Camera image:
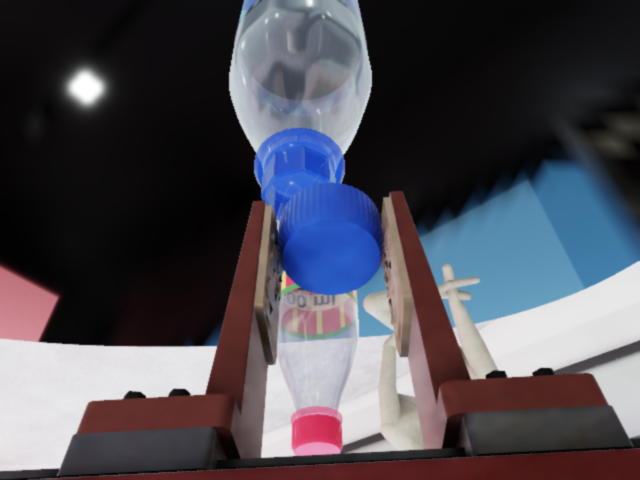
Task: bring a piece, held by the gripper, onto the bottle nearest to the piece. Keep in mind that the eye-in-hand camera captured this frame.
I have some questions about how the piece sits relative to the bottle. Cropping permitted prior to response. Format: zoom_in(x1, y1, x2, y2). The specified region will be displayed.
zoom_in(190, 40, 450, 300)
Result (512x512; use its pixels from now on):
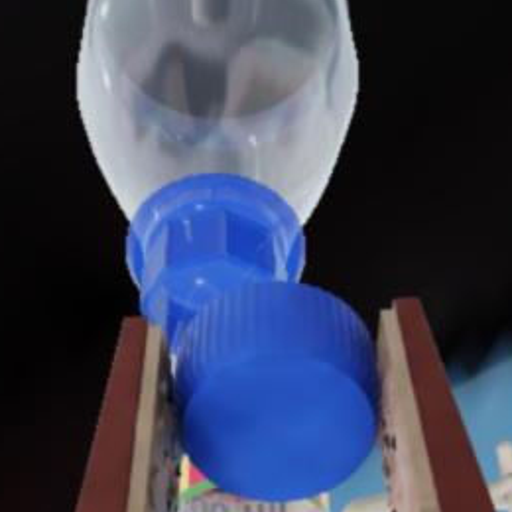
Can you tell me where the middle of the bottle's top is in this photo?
x=215, y=313
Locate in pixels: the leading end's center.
x=275, y=365
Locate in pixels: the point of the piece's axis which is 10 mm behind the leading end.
x=277, y=406
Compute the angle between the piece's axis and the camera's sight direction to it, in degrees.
36
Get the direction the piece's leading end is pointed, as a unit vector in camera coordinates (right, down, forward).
[-0.01, -0.61, 0.79]
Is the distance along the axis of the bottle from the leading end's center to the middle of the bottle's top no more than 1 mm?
no
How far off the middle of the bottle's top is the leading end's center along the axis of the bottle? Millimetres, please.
15.5 mm
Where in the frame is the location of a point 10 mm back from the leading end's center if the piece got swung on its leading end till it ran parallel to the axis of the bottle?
x=278, y=412
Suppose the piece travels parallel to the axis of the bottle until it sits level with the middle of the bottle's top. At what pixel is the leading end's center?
x=272, y=301
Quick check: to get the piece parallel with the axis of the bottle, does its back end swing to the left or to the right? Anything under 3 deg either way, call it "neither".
neither
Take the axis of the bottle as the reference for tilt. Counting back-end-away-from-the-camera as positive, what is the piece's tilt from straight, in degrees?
-7 degrees
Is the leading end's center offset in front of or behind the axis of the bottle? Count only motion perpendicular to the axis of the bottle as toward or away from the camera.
in front
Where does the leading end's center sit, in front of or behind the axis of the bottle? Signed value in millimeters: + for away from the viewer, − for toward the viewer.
-2.1
